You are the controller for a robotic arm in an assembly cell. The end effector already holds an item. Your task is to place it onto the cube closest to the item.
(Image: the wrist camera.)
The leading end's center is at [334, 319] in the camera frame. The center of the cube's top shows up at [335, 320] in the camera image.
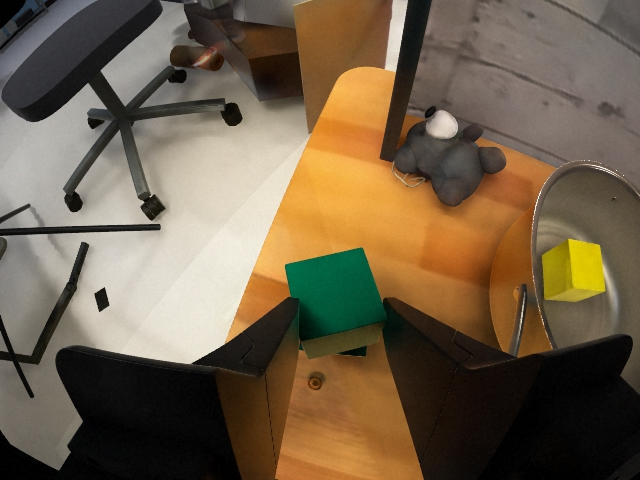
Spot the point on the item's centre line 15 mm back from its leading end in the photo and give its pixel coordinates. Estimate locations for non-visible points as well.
[334, 306]
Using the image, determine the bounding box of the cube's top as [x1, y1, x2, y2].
[298, 284, 371, 357]
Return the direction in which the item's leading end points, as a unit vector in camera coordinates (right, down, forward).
[0.05, 0.56, 0.83]
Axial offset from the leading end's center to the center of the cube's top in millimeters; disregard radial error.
Hard to tell when looking along the axis: roughly 2 to 17 mm. A side view would settle it.
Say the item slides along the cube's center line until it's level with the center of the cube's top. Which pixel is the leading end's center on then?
[334, 321]
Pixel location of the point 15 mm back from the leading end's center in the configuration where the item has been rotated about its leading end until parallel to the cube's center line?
[334, 314]
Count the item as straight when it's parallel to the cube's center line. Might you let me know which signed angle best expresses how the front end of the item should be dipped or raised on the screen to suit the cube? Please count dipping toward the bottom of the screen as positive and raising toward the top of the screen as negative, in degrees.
-13°
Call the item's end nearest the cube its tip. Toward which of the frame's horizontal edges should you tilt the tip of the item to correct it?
Toward the top edge
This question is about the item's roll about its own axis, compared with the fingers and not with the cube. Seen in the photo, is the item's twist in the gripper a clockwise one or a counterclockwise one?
It's a counterclockwise twist.
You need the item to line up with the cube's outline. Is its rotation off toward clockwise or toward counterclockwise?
It's off toward counterclockwise.
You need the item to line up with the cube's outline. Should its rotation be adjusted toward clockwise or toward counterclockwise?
It should be adjusted toward clockwise.
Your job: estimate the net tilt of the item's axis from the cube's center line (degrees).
13
